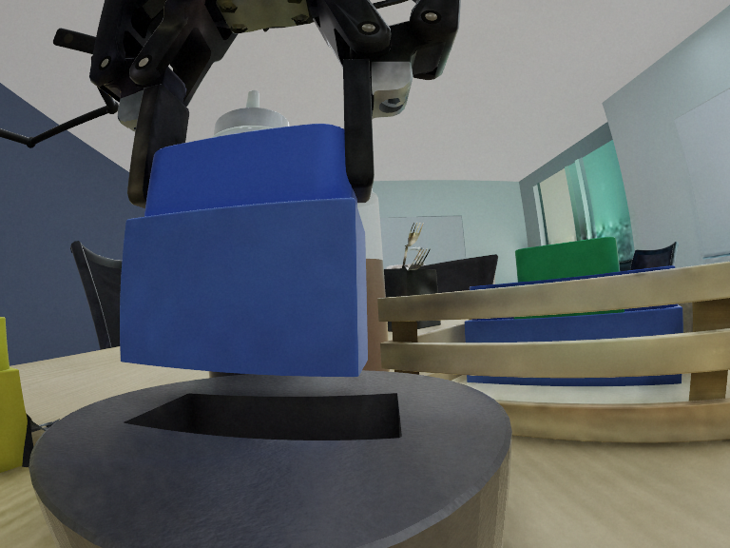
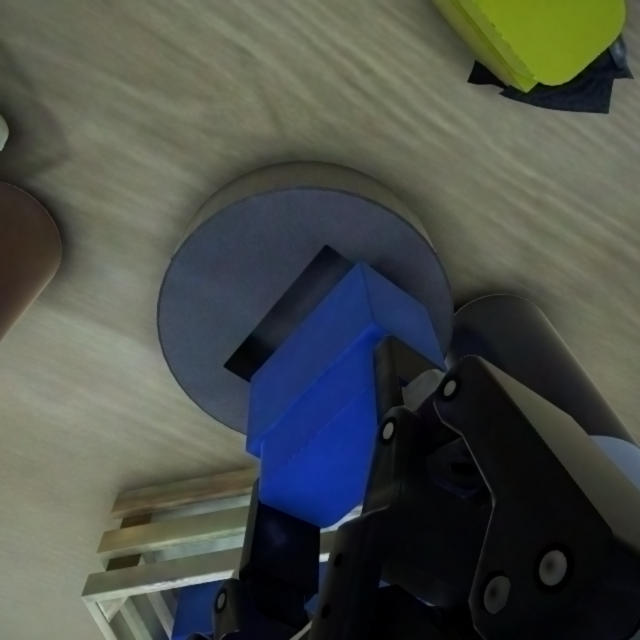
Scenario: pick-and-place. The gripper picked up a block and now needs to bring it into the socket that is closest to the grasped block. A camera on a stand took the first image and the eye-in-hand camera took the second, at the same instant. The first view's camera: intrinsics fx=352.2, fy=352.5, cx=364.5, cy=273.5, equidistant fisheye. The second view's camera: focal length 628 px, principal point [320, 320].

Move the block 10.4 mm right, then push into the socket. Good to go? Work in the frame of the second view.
Not yet. That move goes the wrong way. Swing the block's back end 4° closer to the camera, pivoting on its leading end. Shift the block 10.4 mm left. Then push it straight in.
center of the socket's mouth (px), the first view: [265, 413]
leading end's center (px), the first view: [245, 364]
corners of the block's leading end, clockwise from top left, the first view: [119, 361], [180, 353], [368, 359], [358, 376]
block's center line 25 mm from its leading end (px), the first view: [245, 269]
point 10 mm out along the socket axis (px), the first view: [260, 374]
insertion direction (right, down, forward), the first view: [0.07, 1.00, -0.07]
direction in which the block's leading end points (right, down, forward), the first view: [0.02, 0.99, -0.12]
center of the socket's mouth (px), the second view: [306, 331]
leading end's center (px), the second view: [335, 344]
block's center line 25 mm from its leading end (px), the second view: [340, 388]
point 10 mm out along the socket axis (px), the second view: [306, 345]
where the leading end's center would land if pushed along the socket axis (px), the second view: [334, 329]
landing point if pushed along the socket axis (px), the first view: [250, 404]
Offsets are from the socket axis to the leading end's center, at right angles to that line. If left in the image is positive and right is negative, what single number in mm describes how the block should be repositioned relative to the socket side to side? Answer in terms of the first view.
-3.6 mm
